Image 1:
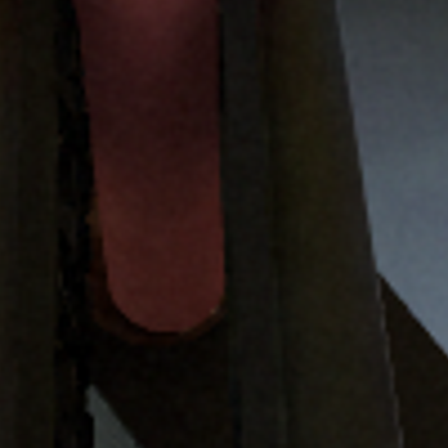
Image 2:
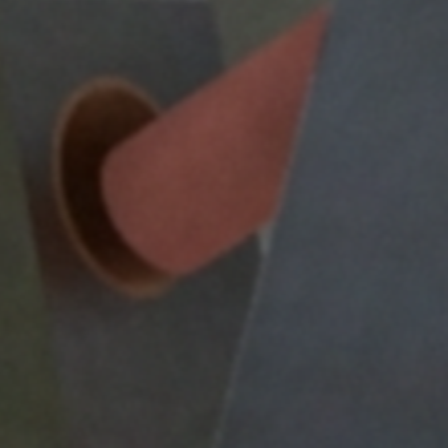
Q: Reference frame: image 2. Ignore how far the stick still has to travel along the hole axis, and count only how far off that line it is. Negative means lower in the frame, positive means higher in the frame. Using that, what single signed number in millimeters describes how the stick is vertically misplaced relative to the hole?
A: -2.2 mm
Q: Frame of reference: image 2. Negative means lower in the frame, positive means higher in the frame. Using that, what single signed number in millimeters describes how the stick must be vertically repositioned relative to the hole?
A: +2.2 mm
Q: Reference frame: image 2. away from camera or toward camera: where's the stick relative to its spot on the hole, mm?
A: toward camera, 1.6 mm
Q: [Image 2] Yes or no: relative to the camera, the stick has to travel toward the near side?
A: No
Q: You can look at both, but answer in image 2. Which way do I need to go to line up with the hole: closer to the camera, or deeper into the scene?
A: Deeper into the scene.
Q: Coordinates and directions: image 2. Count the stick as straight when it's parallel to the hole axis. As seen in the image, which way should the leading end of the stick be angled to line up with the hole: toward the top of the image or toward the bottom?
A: top
